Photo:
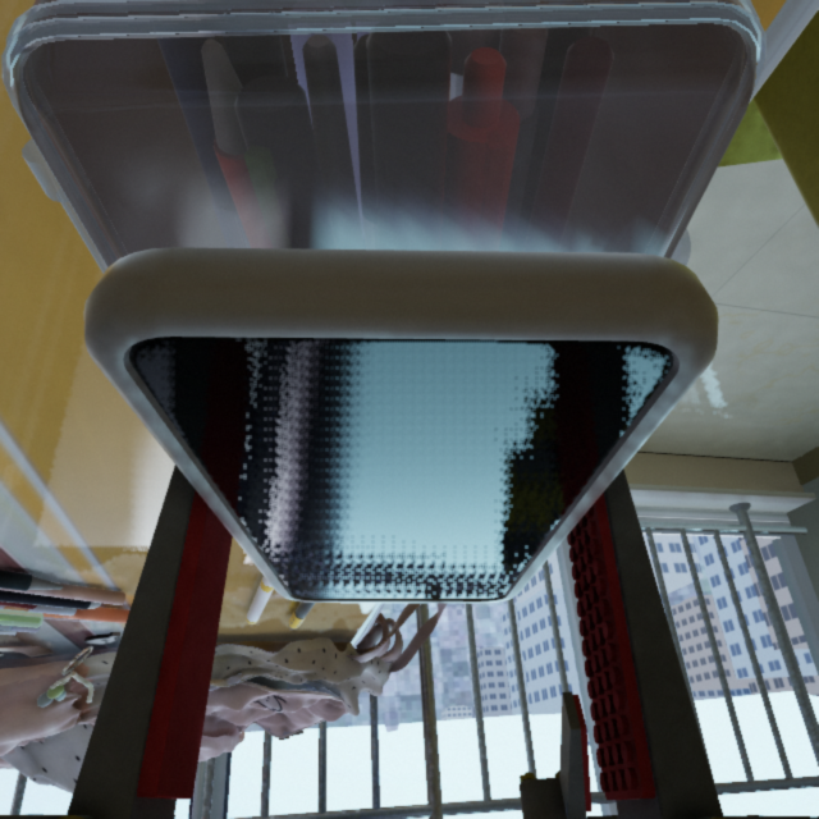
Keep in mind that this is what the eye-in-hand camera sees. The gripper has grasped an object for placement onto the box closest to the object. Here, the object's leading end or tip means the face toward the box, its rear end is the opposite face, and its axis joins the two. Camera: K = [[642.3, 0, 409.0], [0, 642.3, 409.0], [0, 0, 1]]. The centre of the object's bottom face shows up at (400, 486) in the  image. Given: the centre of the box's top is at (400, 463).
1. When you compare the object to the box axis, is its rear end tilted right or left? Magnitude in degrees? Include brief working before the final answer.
Leading end at (400, 486)
10 mm back along its center line: (400, 531)
If it were straight, that would be at (402, 530)
The difference has a component of 2.7 px left
At about 4.81 px/mm, that's 2.7 / 4.81 = 0.6 mm
Its rear end leans asin(0.6 / 10) = 3° that way, so its leading end points right
Answer: Left, 3°
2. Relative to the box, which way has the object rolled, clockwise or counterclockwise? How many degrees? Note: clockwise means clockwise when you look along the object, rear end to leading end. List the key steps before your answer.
Across its leading end, its midline runs from (231, 485) to (567, 487)
Matched to the box, that would run from (232, 485) to (567, 486)
So it's rolled about 1° clockwise
Answer: Clockwise, 1°
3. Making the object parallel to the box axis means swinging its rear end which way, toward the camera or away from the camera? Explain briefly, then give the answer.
Leading end at (400, 486)
10 mm back along its center line: (400, 531)
If it were straight, that would be at (402, 530)
The difference has a component of 0.6 px away from the camera
At about 1.58 px/mm, that's 0.6 / 1.58 = 0.4 mm
Its rear end leans asin(0.4 / 10) = 2° that way, so its leading end points toward the camera
Answer: Toward
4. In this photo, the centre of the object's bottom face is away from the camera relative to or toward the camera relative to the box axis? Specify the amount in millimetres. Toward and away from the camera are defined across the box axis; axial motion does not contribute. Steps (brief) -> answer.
Leading end at (400, 486), box at (400, 463)
Gap along the axis ≈ 5.4 mm
Pushed straight on, it lands at (399, 463)
Its miss has a component of 0.1 px toward the camera
Scale that way ≈ 1.91 px/mm
Offset = 0.1 / 1.91 = 0.1 mm
Answer: Toward, 0.1 mm
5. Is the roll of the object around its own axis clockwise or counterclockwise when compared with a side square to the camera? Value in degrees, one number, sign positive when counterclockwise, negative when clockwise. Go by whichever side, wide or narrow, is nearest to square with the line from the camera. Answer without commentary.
0
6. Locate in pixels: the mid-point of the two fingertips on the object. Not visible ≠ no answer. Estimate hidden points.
(400, 458)
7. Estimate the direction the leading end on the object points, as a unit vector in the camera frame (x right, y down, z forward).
[0.00, -0.89, 0.46]
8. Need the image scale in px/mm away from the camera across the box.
1.9
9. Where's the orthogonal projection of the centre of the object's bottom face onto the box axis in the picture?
(401, 486)
